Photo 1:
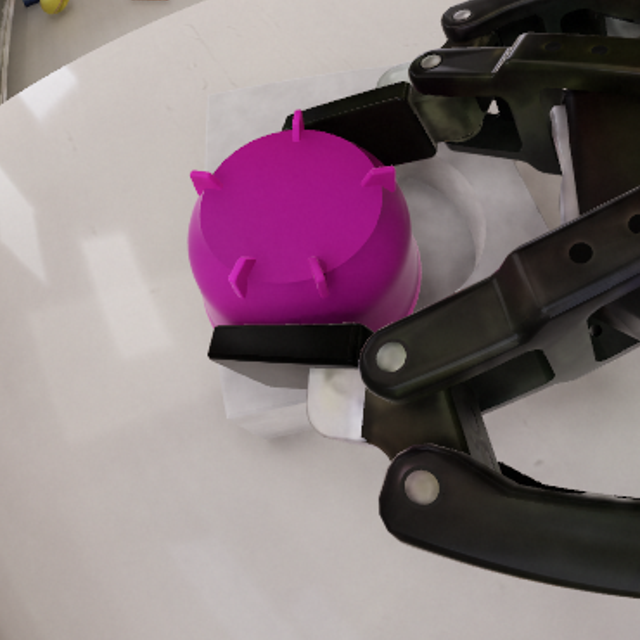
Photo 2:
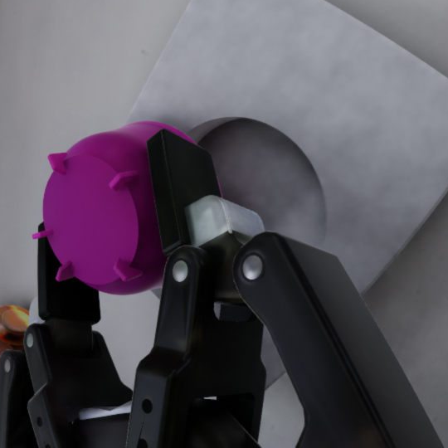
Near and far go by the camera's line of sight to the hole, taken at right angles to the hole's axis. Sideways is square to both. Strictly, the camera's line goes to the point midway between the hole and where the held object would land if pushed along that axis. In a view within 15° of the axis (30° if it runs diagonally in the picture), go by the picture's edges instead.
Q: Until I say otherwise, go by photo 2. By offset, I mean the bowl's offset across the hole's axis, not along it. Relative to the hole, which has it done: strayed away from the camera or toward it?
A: away

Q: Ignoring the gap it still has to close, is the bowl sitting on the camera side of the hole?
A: No

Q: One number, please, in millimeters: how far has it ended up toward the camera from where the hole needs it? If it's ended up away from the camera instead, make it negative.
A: -26.7 mm

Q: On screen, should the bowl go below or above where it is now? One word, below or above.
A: below
